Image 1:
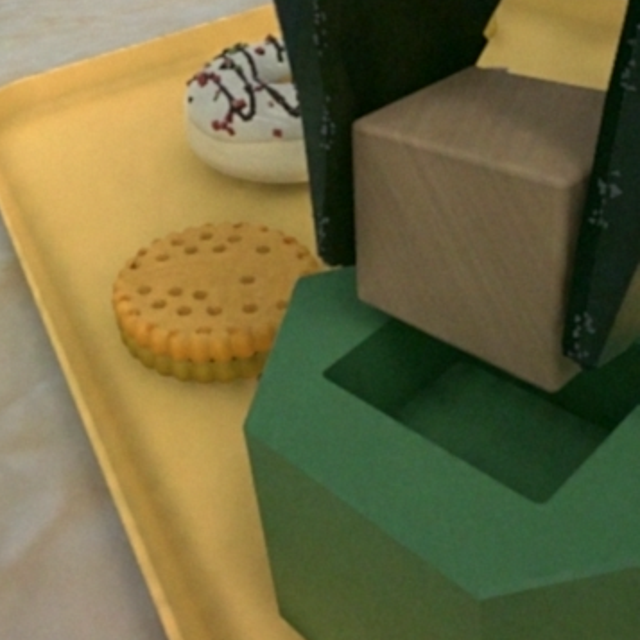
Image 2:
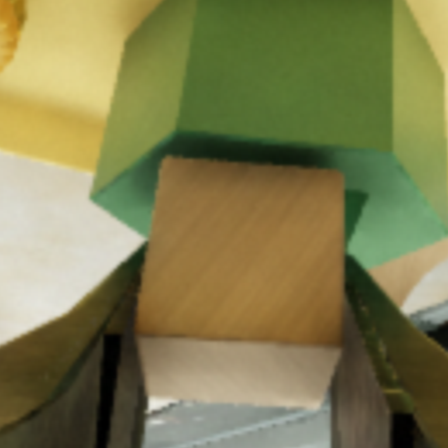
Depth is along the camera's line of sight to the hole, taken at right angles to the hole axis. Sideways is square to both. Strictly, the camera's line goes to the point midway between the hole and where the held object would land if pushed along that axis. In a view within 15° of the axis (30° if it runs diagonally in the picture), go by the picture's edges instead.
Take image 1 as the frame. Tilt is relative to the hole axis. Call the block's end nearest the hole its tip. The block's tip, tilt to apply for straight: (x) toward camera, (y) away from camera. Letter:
y
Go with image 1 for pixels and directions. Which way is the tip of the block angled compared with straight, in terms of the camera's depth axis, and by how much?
Toward the camera, 3°
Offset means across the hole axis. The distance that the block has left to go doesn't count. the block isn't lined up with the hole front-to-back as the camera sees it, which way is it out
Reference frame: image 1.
back, away from the camera
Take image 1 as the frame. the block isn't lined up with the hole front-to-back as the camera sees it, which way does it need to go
forward, toward the camera
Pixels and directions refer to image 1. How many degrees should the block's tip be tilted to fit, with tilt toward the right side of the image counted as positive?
4°
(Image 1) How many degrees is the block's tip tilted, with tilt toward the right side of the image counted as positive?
-4°
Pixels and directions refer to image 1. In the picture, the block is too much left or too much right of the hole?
Too much right
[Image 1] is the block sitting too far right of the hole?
yes
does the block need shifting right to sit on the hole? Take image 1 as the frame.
no
